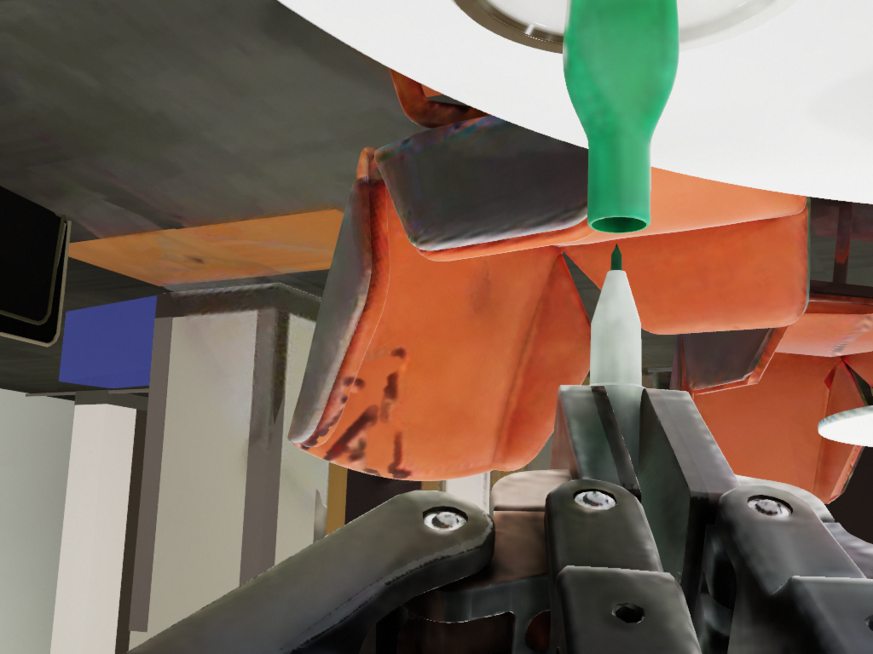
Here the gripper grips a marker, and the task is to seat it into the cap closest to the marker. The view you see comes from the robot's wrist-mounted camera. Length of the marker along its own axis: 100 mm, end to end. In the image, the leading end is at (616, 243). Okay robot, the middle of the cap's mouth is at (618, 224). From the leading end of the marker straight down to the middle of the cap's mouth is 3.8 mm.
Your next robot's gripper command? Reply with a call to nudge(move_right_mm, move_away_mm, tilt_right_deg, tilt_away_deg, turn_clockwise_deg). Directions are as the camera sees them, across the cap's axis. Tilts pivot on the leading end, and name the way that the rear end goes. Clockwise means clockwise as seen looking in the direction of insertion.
nudge(0.4, 1.8, 0, -1, 0)
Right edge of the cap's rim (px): (646, 224)
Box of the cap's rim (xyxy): [591, 216, 646, 232]
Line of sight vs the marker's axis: 75°
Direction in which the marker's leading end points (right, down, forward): [0.04, -0.98, 0.18]
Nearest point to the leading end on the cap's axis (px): (618, 246)
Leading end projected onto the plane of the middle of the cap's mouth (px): (616, 221)
